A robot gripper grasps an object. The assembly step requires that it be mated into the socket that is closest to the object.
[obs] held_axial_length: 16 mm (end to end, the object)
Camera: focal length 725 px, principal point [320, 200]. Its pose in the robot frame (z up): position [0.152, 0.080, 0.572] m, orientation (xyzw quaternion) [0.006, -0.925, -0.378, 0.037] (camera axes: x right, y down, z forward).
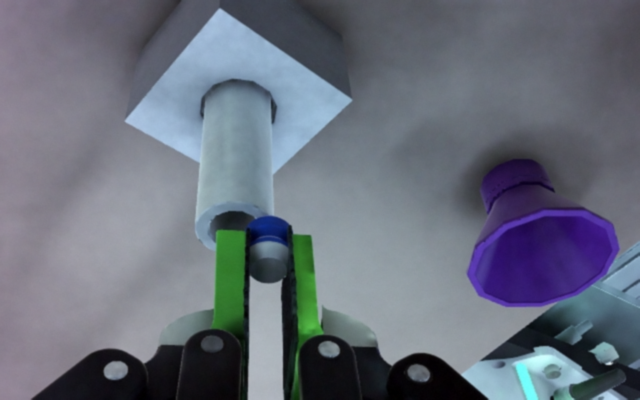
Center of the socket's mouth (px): [234, 230]
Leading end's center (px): [269, 228]
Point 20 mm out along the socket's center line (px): [233, 286]
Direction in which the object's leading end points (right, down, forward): [-0.05, -0.64, 0.76]
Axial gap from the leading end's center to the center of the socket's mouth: 4.5 mm
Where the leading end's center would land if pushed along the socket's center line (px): [268, 216]
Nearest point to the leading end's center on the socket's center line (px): [234, 241]
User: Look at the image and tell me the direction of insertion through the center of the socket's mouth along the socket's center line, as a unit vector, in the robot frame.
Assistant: [0.00, 0.00, -1.00]
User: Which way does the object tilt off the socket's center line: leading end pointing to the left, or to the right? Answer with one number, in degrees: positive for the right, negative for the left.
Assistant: +1
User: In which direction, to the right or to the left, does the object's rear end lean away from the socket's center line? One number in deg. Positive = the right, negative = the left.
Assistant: -1
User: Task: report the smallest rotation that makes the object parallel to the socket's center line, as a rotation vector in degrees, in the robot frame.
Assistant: [-4, -1, 0]
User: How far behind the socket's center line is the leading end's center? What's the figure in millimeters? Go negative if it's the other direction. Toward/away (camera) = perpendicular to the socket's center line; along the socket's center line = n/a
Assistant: -5.4
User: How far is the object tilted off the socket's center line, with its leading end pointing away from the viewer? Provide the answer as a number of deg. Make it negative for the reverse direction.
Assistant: +4
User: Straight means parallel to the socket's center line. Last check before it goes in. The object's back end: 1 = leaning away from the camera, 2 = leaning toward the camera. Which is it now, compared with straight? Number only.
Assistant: 2
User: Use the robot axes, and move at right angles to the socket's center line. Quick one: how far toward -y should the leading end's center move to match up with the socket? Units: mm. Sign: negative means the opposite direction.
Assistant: -5.2
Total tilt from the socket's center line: 4°
